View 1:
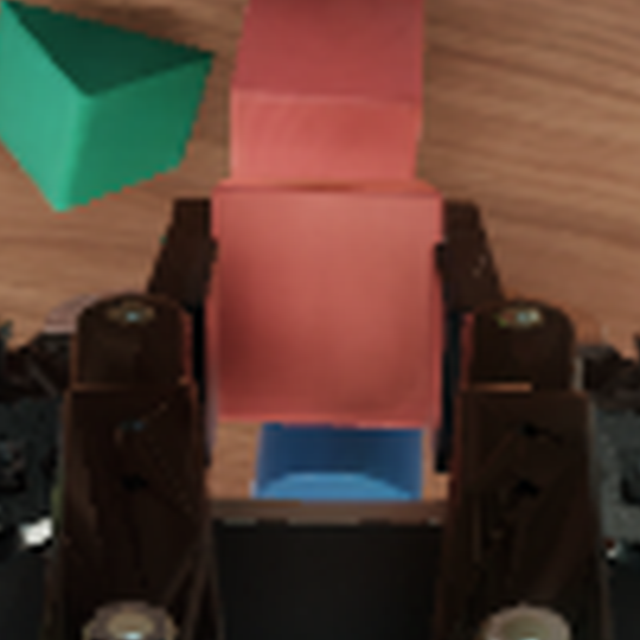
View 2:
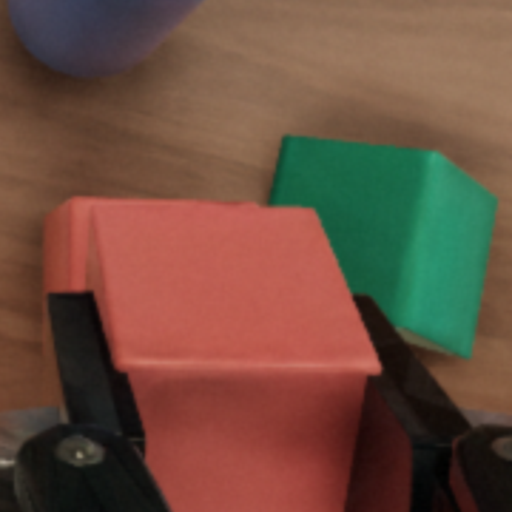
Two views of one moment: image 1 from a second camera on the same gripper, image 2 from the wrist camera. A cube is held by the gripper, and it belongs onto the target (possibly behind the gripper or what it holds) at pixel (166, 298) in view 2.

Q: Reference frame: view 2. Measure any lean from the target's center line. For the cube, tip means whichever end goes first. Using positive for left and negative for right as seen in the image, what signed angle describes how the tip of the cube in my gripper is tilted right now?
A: -3.0°
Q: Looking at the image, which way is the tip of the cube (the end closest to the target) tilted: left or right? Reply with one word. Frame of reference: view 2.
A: right
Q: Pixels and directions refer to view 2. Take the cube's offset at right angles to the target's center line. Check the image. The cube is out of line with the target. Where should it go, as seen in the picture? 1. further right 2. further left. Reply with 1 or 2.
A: 1
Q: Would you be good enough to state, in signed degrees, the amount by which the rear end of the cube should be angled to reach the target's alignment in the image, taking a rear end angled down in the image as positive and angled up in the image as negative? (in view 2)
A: -40.5°
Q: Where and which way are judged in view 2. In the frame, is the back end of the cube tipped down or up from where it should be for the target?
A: down
